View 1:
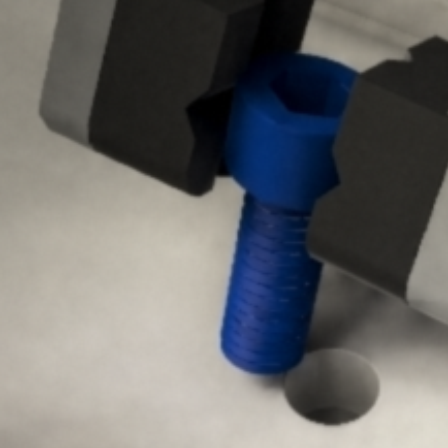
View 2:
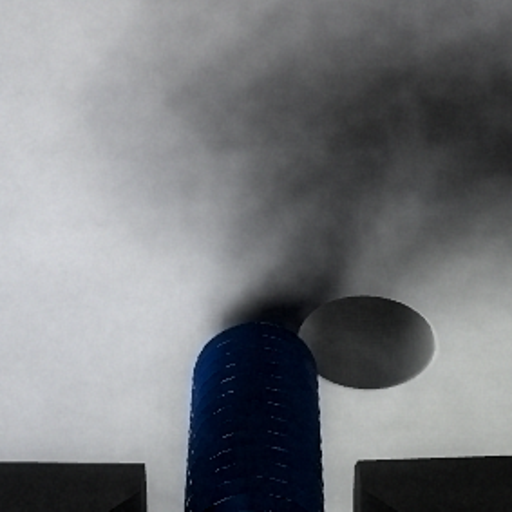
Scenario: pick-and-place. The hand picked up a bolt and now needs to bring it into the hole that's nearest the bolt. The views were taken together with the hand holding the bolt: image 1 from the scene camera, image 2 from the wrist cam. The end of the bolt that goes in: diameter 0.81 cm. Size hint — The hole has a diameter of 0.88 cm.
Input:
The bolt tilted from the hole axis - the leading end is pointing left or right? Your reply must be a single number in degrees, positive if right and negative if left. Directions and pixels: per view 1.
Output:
-10
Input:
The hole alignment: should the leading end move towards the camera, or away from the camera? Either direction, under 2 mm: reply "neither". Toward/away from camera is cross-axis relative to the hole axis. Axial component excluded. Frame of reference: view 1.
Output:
towards
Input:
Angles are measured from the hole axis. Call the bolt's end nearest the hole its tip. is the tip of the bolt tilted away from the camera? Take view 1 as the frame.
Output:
no
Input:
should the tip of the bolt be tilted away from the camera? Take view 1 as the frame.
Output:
yes
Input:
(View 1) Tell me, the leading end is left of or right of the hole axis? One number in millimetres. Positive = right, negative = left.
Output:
-6.5
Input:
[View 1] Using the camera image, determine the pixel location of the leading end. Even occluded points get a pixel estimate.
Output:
(261, 347)
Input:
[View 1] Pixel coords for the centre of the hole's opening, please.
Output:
(332, 385)
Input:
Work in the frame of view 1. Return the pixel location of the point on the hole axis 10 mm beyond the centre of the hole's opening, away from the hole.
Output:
(332, 317)
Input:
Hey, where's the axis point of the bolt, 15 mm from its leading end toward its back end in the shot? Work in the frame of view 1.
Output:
(286, 218)
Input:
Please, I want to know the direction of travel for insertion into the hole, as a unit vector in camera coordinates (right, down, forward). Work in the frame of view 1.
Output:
[-0.08, 0.57, 0.82]
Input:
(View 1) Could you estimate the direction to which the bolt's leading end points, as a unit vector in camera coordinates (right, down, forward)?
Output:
[-0.24, 0.71, 0.66]
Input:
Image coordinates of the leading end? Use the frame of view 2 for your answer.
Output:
(255, 370)
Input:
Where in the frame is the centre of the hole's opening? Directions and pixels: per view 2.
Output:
(366, 344)
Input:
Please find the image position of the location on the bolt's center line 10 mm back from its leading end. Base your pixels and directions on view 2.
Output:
(254, 477)
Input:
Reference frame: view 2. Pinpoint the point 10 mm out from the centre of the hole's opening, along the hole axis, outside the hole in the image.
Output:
(366, 479)
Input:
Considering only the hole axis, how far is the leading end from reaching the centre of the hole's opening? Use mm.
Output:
2.0 mm
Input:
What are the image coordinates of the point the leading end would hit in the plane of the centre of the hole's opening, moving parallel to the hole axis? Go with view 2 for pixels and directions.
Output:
(257, 345)
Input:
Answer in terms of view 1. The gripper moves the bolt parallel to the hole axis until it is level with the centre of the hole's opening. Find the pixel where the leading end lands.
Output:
(262, 360)
